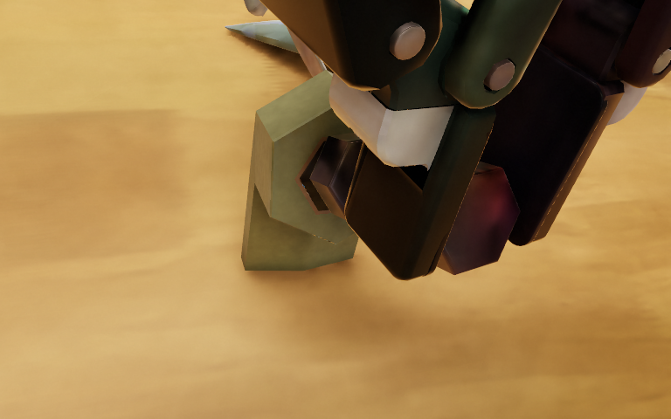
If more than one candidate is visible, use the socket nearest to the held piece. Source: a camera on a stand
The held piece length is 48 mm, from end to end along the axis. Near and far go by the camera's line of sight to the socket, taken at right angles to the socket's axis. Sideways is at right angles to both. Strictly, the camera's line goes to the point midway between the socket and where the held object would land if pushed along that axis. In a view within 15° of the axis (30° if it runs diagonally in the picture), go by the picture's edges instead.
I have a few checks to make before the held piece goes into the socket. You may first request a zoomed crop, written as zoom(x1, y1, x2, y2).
zoom(180, 59, 540, 419)
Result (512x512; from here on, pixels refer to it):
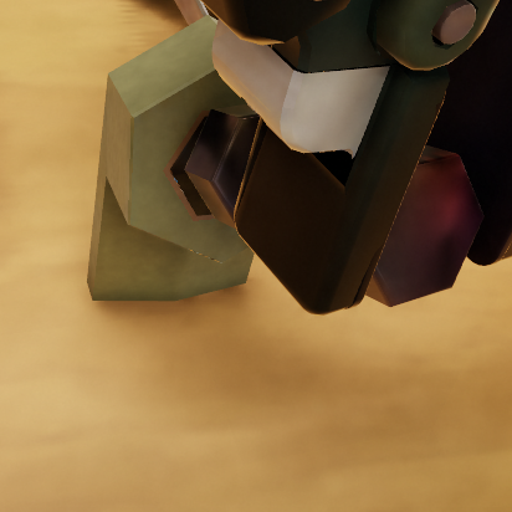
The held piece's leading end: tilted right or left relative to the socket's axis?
left
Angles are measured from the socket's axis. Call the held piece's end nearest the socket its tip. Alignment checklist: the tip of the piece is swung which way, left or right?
left
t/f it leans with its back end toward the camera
true
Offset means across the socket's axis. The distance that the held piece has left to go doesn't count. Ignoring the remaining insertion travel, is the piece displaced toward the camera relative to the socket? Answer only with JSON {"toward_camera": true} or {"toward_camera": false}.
{"toward_camera": true}
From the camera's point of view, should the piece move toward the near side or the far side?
Toward the far side.
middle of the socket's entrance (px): [231, 165]
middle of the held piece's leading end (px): [236, 157]
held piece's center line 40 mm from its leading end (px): [387, 216]
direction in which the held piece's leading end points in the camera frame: [-0.52, -0.26, 0.81]
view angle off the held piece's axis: 35°
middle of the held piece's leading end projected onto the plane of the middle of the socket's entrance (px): [229, 147]
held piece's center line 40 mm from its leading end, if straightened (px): [327, 283]
